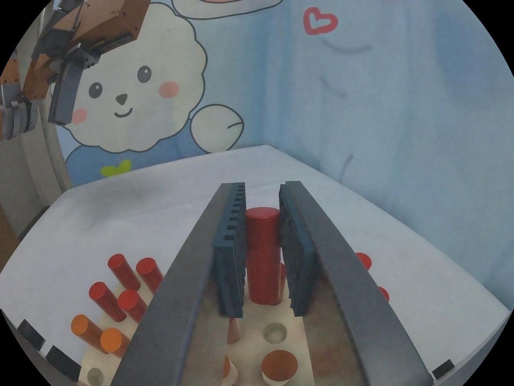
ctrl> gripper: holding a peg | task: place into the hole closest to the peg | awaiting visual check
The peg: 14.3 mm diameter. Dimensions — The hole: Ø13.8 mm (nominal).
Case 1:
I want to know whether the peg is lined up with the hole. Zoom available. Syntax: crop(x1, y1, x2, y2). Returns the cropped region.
crop(140, 160, 350, 370)
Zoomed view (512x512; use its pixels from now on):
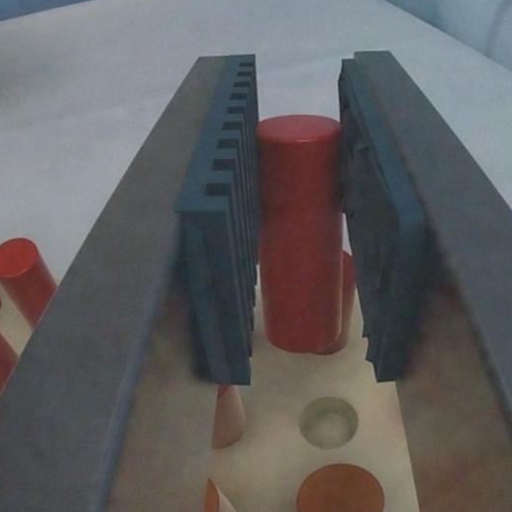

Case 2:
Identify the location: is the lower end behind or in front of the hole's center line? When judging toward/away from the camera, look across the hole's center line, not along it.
Behind

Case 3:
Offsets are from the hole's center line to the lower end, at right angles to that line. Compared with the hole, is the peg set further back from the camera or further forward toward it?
Further back

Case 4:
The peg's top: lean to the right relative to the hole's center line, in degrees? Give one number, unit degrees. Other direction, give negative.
-1

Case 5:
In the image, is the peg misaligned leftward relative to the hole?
Yes

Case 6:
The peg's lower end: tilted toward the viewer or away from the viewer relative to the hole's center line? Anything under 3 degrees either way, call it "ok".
Toward

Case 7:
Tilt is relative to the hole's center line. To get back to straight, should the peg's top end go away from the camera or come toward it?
Toward
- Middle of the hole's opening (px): (328, 421)
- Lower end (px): (302, 329)
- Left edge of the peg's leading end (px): (264, 328)
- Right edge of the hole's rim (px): (358, 421)
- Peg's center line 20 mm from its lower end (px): (300, 240)
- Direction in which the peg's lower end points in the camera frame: [0.03, 0.98, 0.19]
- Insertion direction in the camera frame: [0.04, 0.88, 0.48]
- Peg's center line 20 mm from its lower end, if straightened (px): (300, 264)
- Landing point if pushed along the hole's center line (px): (304, 398)
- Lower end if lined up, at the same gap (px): (334, 358)
